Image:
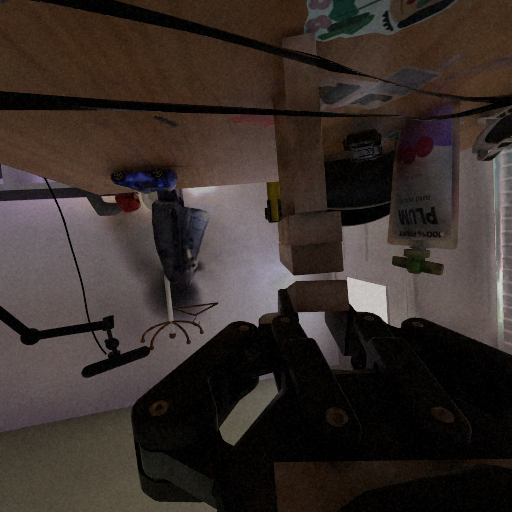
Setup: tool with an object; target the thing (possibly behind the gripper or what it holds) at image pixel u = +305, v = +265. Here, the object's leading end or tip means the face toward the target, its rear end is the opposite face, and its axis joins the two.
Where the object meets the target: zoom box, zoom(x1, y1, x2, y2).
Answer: zoom(240, 210, 370, 340)
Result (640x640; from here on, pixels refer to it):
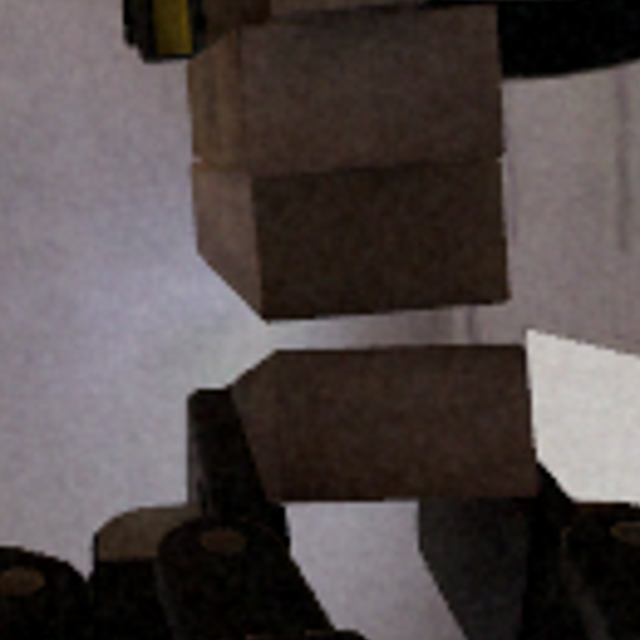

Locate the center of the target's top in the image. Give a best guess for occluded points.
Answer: (320, 275)

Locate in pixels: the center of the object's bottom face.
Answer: (326, 379)

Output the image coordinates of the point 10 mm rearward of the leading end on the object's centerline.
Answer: (332, 462)

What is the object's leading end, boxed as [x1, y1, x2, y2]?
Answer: [197, 341, 528, 404]

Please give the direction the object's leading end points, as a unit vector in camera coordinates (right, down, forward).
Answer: [-0.03, -0.98, 0.20]

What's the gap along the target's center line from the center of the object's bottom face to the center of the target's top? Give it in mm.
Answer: 12.2 mm

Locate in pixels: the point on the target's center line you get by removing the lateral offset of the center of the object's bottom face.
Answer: (327, 370)

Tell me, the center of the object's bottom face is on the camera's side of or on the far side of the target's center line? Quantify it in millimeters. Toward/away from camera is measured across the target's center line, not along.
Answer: Hard to tell from this view: probably between 23.0 mm to the camera's side and 2.0 mm to the camera's side. I'd look again from closer, or from another side.

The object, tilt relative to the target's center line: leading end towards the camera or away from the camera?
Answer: Away

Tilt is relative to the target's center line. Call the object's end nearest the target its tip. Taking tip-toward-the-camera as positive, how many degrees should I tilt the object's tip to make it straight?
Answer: 16 degrees

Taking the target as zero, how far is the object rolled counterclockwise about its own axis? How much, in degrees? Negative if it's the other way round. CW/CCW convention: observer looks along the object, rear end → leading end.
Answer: -1

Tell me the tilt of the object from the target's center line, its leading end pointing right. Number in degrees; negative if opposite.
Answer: +1
